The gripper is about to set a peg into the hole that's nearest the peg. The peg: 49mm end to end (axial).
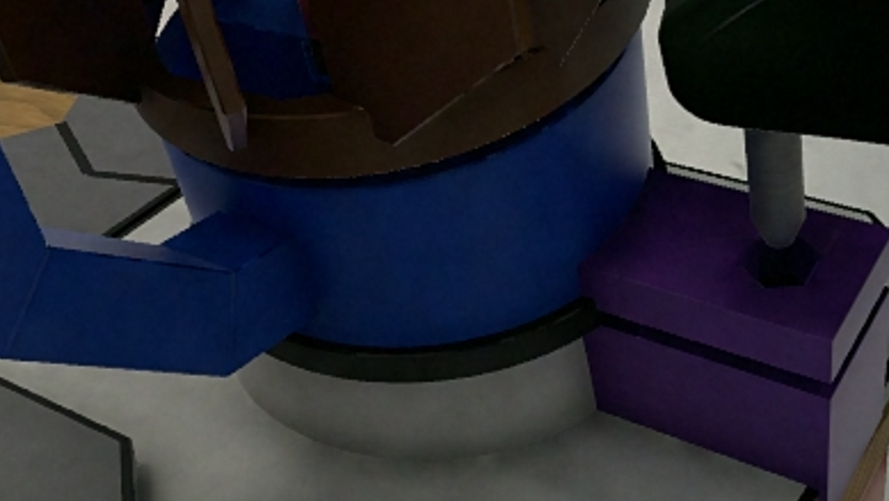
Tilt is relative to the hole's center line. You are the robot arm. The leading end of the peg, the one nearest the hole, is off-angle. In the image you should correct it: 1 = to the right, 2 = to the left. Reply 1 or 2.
2

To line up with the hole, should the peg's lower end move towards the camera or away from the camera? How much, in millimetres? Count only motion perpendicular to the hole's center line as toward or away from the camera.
0 mm

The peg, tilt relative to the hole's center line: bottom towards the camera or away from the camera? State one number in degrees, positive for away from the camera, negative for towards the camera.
+1.0

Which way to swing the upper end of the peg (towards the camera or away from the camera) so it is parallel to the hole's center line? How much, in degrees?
Away, 1.0 deg
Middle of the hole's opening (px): (780, 259)
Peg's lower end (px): (779, 240)
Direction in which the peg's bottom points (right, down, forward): [0.27, 0.71, 0.65]
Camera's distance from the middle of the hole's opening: 17.8 cm
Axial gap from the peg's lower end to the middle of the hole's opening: 3 mm
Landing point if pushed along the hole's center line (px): (779, 260)
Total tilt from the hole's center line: 2.5 deg
